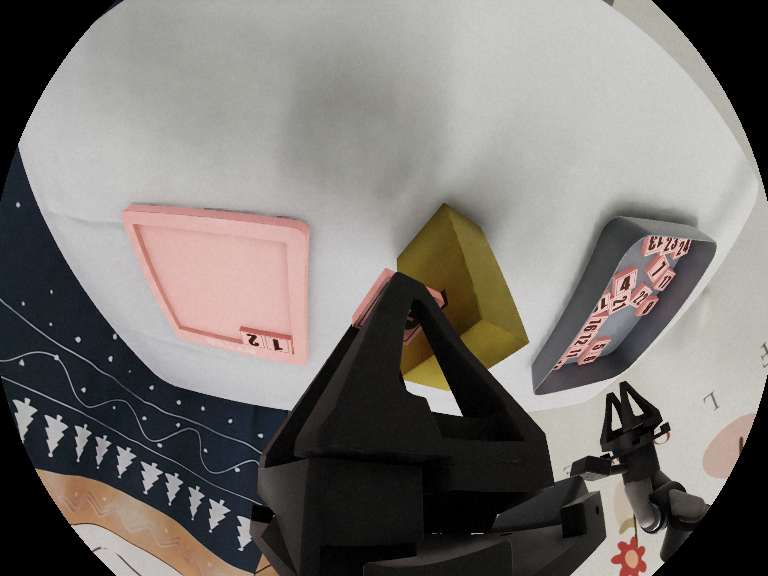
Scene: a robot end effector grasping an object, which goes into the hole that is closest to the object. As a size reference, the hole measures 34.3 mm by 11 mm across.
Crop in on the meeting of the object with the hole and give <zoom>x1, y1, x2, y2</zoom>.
<zoom>380, 220, 570, 410</zoom>
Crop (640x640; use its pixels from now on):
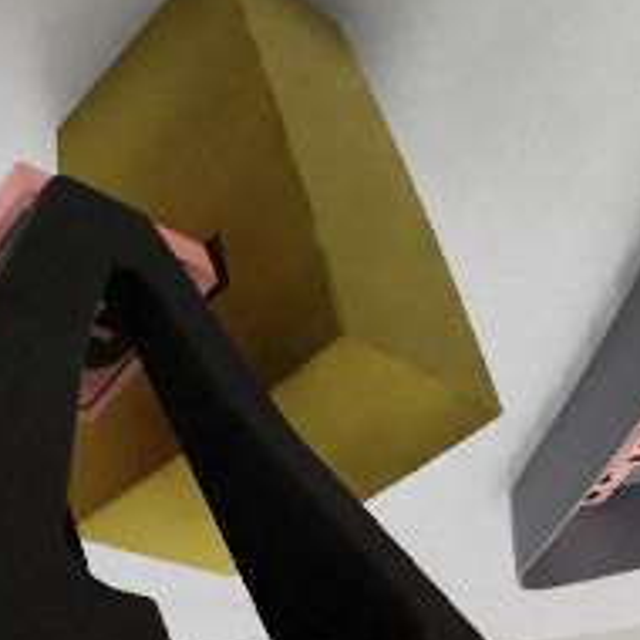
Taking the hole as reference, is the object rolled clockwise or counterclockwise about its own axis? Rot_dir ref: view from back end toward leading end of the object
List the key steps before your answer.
Across its leading end, its midline runs from [87, 406] to [213, 262]
Matched to the hole, that would run from [85, 391] to [218, 277]
So it's rolled about 11° counterclockwise
Final answer: Counterclockwise
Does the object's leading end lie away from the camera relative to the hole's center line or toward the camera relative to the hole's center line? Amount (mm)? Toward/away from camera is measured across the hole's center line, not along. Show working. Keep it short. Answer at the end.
Leading end at [147, 338], hole at [151, 321]
Gap along the axis ≈ 7.1 mm
Pushed straight in, it lands at [186, 354]
Its miss has a component of 44.9 px toward the camera
Scale that way ≈ 3.63 px/mm
Offset = 44.9 / 3.63 = 12.4 mm
Final answer: 12.4 mm toward
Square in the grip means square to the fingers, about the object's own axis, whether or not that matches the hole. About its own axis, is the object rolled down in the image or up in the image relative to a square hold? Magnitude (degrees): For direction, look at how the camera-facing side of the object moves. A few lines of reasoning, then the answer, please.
Across its leading end, its midline runs from [87, 406] to [213, 262]
Square in the fingers, that would run from [85, 391] to [218, 277]
So it's rolled about 11° up in the image
Final answer: 11° up
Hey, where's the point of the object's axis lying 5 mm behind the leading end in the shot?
[119, 327]
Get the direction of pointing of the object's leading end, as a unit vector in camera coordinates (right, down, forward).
[0.85, 0.36, 0.38]
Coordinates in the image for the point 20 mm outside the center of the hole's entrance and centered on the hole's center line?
[43, 274]
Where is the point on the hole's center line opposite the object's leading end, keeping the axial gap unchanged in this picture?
[115, 305]
